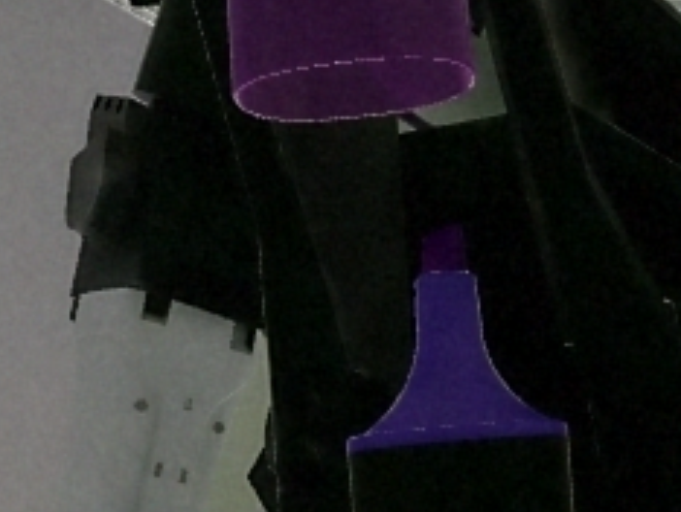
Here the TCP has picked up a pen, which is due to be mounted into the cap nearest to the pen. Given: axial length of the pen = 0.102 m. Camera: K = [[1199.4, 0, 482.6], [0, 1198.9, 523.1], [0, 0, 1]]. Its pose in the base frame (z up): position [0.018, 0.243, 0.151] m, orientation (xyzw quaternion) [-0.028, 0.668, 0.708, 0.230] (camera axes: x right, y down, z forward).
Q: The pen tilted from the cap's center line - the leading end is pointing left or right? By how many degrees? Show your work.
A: Leading end at [442, 224]
30 mm back along its center line: [460, 464]
If it were straight, that would be at [463, 463]
The difference has a component of 2.9 px left
At about 8.04 px/mm, that's 2.9 / 8.04 = 0.4 mm
Its tail end leans asin(0.4 / 30) = 1° that way, so its leading end points right
So: right, 1°
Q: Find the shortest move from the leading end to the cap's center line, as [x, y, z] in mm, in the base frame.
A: [2.5, -18.7, 1.2]
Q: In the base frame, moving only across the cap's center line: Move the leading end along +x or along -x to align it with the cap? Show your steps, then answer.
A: Move right ≈ -8.7 mm, along [-0.85, 0.33, -0.42]
Move to the far side ≈ -16.8 mm, along [0.29, 0.95, 0.15]
x: -8.7 × -0.85 + -16.8 × 0.29 = 2.5 mm
So: +x
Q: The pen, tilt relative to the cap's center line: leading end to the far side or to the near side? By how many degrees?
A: near side, 1°
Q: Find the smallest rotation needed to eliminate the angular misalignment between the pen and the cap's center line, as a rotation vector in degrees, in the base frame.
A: [0, -1, 0]
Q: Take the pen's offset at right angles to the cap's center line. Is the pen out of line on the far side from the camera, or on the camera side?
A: On the far side from the camera, 16.8 mm.
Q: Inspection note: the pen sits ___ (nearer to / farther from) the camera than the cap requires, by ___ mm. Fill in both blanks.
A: Farther from, 16.8 mm
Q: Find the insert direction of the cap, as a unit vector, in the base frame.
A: [0.45, 0.00, -0.90]
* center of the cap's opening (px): [355, 90]
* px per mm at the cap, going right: 9.1
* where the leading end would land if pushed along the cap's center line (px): [434, 137]
